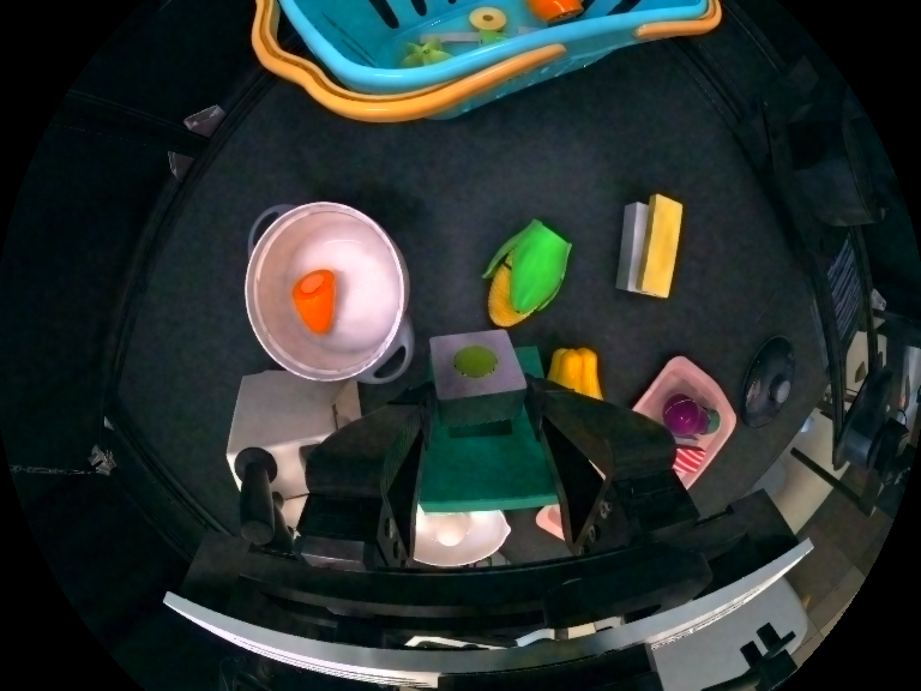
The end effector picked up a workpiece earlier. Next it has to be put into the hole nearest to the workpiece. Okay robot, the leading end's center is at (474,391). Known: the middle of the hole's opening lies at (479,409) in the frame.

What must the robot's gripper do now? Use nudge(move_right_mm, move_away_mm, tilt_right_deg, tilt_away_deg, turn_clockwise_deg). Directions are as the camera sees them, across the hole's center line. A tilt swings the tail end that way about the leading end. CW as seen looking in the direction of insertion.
nudge(2.0, 14.8, -4, 1, 8)
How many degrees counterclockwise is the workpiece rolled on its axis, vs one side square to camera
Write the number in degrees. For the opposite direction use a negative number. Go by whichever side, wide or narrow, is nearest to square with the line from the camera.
12
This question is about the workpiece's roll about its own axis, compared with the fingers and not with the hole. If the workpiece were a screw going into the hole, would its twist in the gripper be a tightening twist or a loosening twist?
It would be a loosening twist of 7 degrees.
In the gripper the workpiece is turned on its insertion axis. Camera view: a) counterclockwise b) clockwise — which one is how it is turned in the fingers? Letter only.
a
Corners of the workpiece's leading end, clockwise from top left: (432,368), (502,359), (522,417), (440,429)
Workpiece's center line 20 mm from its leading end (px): (475,362)
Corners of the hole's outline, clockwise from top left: (448,386), (508,382), (515,434), (447,438)
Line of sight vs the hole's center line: 36°
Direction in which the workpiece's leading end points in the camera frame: [0.02, 0.73, 0.69]
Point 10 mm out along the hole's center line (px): (479,398)
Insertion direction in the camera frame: [0.09, 0.73, 0.68]
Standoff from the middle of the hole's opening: 35.0 mm
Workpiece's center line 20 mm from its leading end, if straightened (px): (471,362)
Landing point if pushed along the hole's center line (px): (478,430)
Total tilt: 4°
